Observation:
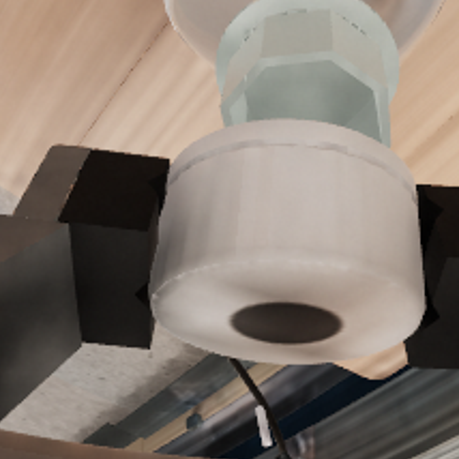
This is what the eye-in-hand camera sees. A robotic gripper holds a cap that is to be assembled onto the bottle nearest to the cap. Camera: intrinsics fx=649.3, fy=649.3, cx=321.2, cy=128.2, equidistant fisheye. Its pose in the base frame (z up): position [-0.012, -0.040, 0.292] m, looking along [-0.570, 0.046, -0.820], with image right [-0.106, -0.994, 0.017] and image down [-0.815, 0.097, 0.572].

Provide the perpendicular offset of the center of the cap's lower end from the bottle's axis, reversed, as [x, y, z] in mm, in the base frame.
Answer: [-0.9, -2.0, 0.0]

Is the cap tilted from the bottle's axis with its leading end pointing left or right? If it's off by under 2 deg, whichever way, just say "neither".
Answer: neither

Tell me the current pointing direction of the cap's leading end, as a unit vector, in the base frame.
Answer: [0.27, -0.05, -0.96]

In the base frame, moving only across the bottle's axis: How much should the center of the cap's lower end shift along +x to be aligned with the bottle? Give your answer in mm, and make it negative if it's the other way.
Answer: -0.9

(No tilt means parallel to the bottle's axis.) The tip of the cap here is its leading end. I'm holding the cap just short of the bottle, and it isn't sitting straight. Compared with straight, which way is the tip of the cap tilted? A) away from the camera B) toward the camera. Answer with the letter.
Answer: B

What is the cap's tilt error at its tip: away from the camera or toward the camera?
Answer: The tip is off by 16° toward the camera.

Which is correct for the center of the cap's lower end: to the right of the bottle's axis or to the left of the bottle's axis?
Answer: Left

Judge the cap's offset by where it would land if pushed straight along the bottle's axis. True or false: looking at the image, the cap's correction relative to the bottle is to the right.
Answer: True
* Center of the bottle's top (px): (307,127)
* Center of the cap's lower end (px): (290,196)
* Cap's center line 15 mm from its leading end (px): (286,305)
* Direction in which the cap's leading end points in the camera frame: [0.01, -0.78, 0.63]
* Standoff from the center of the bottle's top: 16.3 mm
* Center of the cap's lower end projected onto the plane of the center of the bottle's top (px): (293,123)
